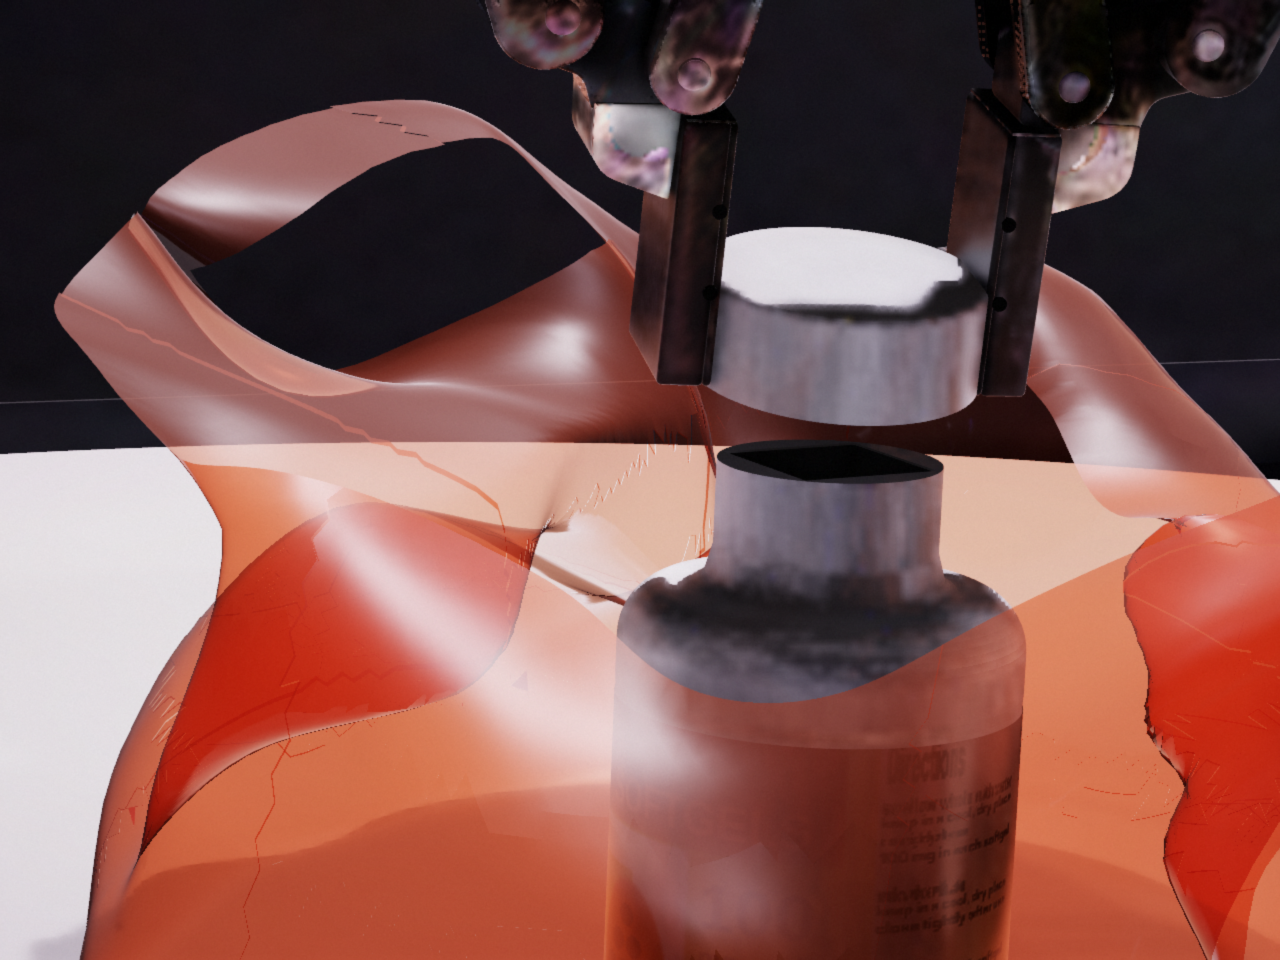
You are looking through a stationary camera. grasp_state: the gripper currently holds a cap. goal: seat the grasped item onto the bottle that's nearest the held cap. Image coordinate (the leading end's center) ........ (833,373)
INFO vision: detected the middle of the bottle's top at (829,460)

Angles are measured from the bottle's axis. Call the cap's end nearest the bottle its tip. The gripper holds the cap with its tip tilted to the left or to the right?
The tip is tilted to the left.
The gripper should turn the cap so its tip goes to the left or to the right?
So the tip goes to the right.
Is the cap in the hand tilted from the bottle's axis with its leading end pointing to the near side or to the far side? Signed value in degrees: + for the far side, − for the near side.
10
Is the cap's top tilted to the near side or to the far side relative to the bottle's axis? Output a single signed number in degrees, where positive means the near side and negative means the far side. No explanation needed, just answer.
10
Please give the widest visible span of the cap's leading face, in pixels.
289
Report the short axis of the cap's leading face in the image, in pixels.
97
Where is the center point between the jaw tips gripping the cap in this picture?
(826,372)
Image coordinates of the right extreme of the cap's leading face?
(977,387)
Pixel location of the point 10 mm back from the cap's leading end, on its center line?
(841,303)
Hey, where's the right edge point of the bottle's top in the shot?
(944,465)
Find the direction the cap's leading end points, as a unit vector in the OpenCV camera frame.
[-0.08, 0.93, 0.37]
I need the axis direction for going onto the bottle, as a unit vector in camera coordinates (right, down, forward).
[-0.04, 0.98, 0.20]
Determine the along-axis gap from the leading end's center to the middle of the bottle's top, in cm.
1.2
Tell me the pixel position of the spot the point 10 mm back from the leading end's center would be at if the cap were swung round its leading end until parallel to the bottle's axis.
(836,300)
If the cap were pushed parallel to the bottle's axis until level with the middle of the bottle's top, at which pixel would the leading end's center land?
(829,458)
